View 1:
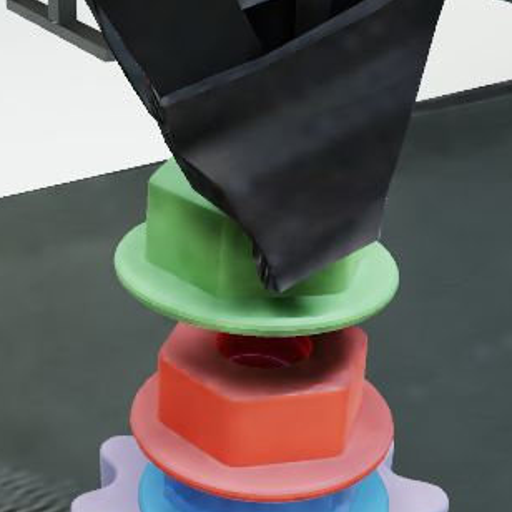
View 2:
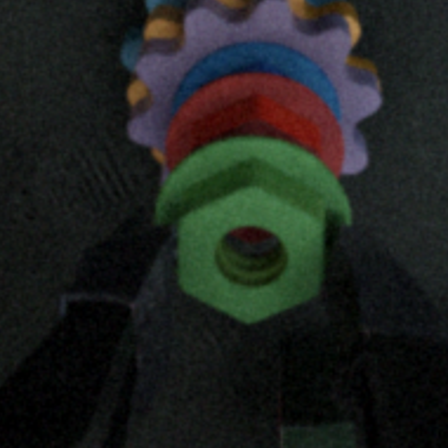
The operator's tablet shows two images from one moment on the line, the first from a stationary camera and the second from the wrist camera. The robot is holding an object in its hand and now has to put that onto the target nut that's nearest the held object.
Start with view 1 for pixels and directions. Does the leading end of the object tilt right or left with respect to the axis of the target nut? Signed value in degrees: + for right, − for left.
-2
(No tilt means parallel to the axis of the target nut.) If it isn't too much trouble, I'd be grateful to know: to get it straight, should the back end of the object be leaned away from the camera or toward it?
Toward
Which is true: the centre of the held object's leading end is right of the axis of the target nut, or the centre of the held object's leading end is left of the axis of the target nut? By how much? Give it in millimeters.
Left, 1.8 mm
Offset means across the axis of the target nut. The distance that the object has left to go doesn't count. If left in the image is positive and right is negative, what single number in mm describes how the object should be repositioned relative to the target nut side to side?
-1.8 mm
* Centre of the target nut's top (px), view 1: (263, 341)
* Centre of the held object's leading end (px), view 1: (253, 273)
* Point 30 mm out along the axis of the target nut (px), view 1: (278, 117)
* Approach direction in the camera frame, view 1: [0.03, 0.86, 0.52]
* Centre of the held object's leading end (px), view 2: (252, 220)
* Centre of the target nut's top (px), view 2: (254, 184)
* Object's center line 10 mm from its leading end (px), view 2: (251, 249)
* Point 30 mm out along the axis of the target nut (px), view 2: (255, 276)
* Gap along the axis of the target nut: 9.8 mm
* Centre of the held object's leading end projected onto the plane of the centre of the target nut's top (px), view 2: (252, 192)
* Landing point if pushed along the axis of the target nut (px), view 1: (249, 340)
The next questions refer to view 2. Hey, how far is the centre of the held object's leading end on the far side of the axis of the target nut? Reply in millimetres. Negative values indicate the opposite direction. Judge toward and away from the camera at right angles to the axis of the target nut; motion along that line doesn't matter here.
+1.8
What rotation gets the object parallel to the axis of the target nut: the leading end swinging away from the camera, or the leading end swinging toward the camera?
Toward
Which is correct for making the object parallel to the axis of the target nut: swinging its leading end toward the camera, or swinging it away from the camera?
Toward
